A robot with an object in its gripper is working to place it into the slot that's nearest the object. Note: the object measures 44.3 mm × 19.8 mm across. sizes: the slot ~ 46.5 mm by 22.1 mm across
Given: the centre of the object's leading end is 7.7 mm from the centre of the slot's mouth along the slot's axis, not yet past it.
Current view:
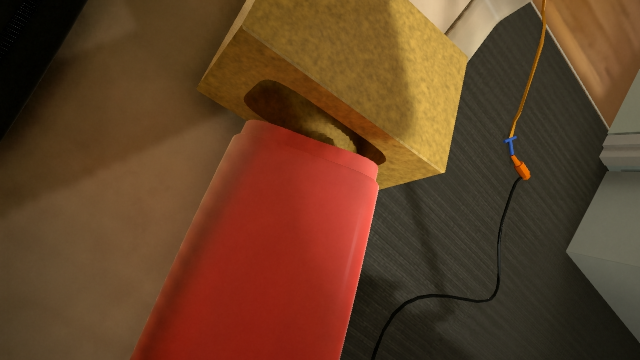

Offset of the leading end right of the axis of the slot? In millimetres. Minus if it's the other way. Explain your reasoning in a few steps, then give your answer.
Leading end at (308, 155), slot at (316, 131)
Gap along the axis ≈ 7.7 mm
Pushed straight in, it lands at (316, 135)
Its miss has a component of 1.6 px right
Scale that way ≈ 3.23 px/mm
Offset = 1.6 / 3.23 = 0.5 mm
Answer: 0.5
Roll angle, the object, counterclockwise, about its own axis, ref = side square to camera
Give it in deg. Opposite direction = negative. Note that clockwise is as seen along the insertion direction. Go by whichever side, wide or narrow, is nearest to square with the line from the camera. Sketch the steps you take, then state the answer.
Across its leading end, its midline runs from (243, 133) to (373, 177)
Square to the camera, that would run from (243, 132) to (372, 178)
So it's rolled about 1° counterclockwise
Answer: 1
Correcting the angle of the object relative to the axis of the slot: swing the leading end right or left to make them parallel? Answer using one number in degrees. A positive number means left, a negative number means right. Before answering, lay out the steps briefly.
Leading end at (308, 155)
50 mm back along its center line: (251, 319)
If it were straight, that would be at (246, 321)
The difference has a component of 3.8 px right
At about 4.12 px/mm, that's 3.8 / 4.12 = 0.9 mm
Its back end leans asin(0.9 / 50) = 1° that way, so its leading end points left
Answer: -1
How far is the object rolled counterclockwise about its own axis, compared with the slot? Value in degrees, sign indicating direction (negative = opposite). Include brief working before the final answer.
Across its leading end, its midline runs from (243, 133) to (373, 177)
Matched to the slot, that would run from (251, 116) to (359, 189)
So it's rolled about 25° counterclockwise
Answer: 25
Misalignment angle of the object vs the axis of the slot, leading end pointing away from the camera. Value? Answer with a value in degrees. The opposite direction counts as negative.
9
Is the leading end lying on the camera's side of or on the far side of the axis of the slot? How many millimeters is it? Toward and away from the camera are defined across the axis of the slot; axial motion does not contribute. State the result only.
Far side, 2.2 mm
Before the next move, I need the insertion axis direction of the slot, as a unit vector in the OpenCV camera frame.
[0.30, -0.86, 0.41]
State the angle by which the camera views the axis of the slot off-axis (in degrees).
59 degrees
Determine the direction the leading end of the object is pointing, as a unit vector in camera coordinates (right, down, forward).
[0.25, -0.80, 0.54]
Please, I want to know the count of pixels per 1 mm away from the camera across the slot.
1.7
